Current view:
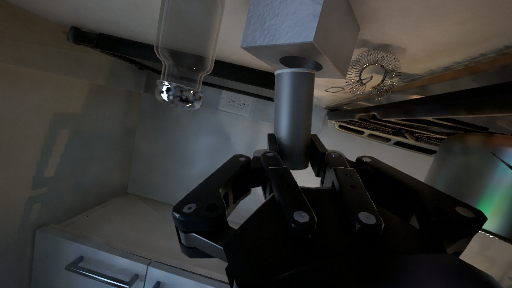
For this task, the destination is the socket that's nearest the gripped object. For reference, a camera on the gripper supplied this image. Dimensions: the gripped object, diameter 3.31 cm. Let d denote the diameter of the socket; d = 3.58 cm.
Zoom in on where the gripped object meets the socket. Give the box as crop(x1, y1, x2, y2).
crop(220, 30, 380, 190)
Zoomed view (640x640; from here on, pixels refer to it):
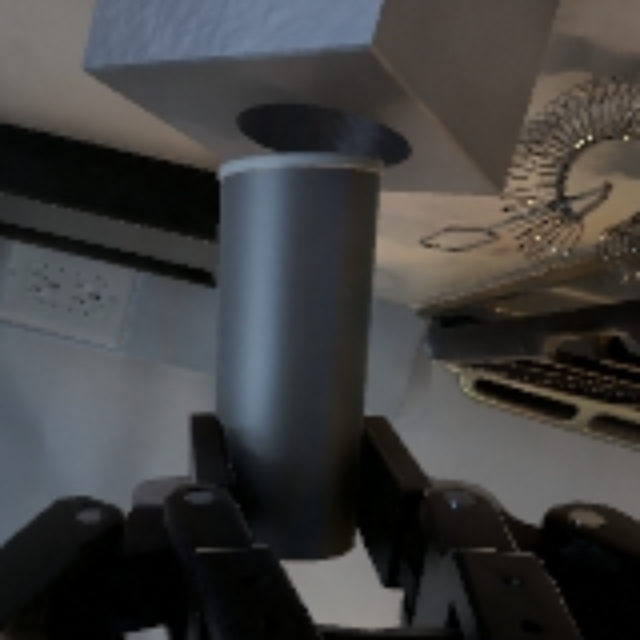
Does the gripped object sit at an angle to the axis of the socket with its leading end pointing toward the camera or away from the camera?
Toward
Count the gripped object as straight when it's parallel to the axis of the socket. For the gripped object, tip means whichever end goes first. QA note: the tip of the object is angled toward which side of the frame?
Left
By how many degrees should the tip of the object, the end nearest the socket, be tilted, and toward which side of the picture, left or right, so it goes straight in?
12° to the right
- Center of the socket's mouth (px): (321, 139)
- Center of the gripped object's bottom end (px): (299, 167)
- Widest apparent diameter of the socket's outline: 178 px
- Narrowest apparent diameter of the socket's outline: 58 px
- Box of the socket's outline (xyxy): [236, 103, 411, 168]
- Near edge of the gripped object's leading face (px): (304, 152)
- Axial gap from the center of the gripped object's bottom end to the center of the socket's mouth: 6.3 mm
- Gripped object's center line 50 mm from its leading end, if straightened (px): (238, 404)
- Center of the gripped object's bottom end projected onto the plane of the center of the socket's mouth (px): (307, 135)
